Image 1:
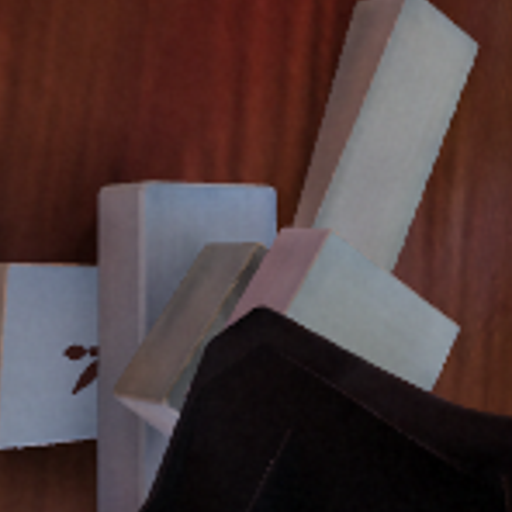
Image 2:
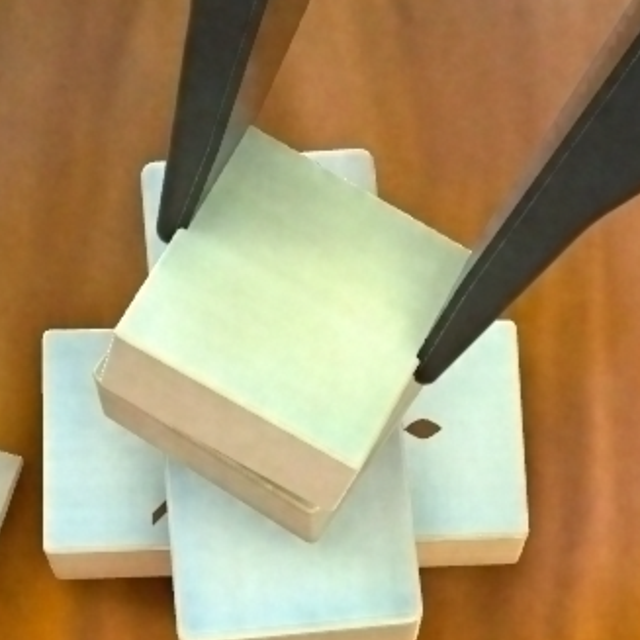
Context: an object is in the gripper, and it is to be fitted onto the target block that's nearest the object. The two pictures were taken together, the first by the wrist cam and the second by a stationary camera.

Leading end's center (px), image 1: (302, 354)
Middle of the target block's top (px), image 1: (274, 371)
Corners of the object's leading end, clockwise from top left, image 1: (281, 225), (406, 317), (323, 482), (181, 398)
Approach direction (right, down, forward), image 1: [-0.72, 0.07, 0.69]
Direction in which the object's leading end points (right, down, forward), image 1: [-0.57, 0.03, 0.82]
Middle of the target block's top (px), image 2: (275, 340)
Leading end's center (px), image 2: (277, 345)
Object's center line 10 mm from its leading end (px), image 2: (293, 309)
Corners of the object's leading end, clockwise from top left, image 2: (224, 181), (446, 307), (331, 515), (96, 385)
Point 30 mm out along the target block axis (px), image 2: (272, 242)
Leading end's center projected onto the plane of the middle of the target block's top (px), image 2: (277, 365)
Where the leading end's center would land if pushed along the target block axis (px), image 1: (274, 352)
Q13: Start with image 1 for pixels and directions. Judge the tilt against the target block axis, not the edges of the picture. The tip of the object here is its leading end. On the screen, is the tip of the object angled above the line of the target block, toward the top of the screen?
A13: Yes
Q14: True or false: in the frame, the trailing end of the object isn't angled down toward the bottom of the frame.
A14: False
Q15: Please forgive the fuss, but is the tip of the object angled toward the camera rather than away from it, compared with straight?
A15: No
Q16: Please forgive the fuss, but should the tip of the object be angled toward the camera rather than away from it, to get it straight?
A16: Yes
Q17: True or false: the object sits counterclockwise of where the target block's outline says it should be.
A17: True.
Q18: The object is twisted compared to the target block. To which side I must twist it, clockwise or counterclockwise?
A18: Clockwise
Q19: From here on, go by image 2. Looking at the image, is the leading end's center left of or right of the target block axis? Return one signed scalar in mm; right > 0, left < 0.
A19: 0
